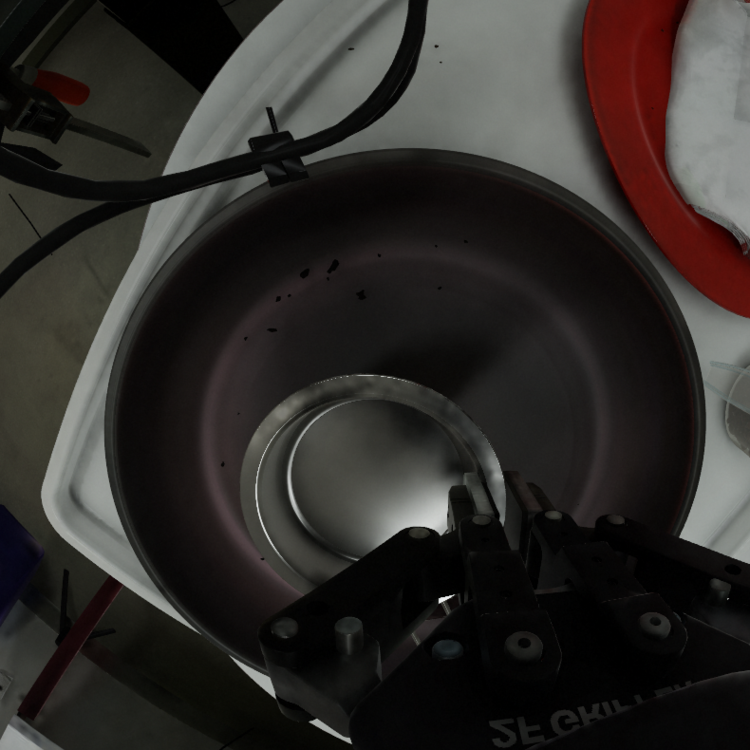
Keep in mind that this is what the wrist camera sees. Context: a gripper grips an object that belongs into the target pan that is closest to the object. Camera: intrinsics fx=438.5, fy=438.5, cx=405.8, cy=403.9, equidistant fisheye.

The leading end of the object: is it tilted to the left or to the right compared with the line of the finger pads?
Right

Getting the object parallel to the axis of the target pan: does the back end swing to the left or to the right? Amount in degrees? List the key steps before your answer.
Leading end at [376, 484]
20 mm back along its center line: [370, 505]
If it were straight, that would be at [375, 509]
The difference has a component of 4.7 px to the left
At about 2.64 px/mm, that's 4.7 / 2.64 = 1.8 mm
Its back end leans asin(1.8 / 20) = 5° that way, so its leading end points to the right
=> Right, 5°

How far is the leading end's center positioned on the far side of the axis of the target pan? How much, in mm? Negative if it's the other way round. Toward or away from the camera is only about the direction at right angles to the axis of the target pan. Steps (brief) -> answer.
Leading end at [376, 484], target pan at [414, 516]
Gap along the axis ≈ 6.3 mm
Pushed straight in, it lands at [376, 477]
Its miss has a component of 40.0 px nearer to the camera
Scale that way ≈ 1.95 px/mm
Offset = 40.0 / 1.95 = 20.5 mm
=> -20.5

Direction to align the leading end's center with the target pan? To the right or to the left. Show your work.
Leading end at [376, 484], target pan at [414, 516]
Gap along the axis ≈ 6.3 mm
Pushed straight in, it lands at [376, 477]
Its miss has a component of 36.7 px to the left
Scale that way ≈ 2.26 px/mm
Offset = 36.7 / 2.26 = 16.2 mm
=> Right

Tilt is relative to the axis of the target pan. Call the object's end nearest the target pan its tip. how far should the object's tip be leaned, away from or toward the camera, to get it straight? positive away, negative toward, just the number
-5°

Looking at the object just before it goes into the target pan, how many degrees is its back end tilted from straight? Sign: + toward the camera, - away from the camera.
+5°

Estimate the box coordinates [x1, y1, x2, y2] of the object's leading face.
[282, 389, 473, 564]

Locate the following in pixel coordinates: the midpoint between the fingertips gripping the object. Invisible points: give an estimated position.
[487, 495]

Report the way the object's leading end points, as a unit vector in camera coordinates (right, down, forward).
[0.05, -0.23, 0.97]

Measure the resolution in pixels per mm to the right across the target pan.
2.2

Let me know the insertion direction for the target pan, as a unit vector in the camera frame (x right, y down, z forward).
[-0.04, -0.31, 0.95]

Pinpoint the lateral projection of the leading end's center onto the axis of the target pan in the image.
[415, 523]
